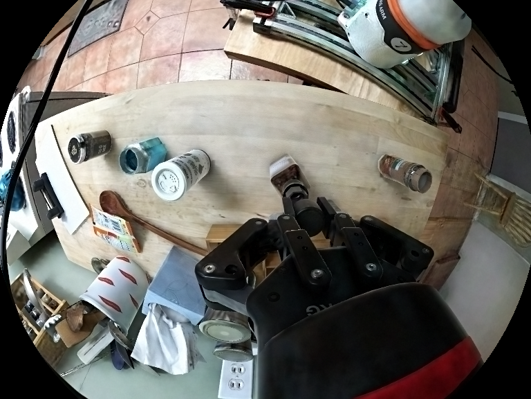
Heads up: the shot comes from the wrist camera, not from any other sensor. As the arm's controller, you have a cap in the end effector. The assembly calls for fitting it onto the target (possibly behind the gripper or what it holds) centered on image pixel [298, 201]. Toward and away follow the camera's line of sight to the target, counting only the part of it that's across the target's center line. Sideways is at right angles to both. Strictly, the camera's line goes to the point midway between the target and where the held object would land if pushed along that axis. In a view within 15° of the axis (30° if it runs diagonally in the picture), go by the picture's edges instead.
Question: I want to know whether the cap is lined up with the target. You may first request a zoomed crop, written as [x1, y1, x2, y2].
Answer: [250, 160, 350, 260]
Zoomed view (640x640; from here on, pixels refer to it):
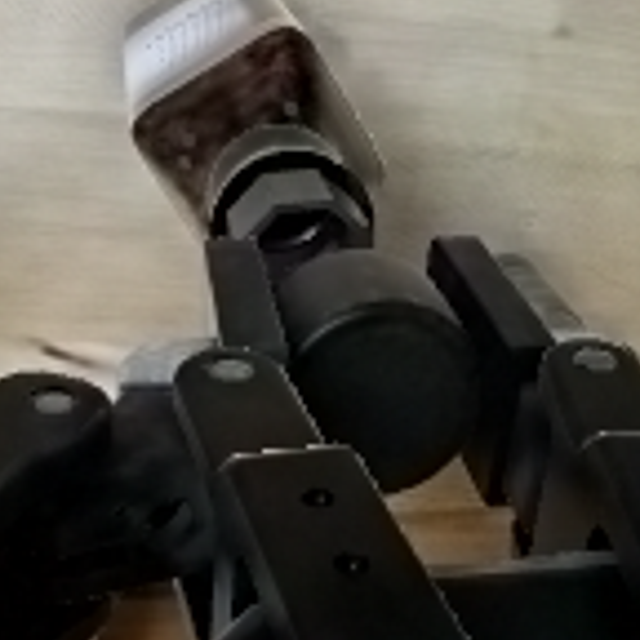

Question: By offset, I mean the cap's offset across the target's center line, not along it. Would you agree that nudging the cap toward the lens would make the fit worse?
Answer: No

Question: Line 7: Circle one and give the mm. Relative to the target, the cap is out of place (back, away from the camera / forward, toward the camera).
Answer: Back, away from the camera, 3.5 mm

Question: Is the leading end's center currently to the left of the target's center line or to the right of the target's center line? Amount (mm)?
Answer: 1.8 mm right

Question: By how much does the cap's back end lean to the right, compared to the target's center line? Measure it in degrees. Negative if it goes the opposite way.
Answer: 0
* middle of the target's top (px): (306, 267)
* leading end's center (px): (352, 341)
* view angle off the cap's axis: 29 deg
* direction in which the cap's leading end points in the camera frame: [0.00, -0.37, 0.93]
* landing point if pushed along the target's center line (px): (326, 282)
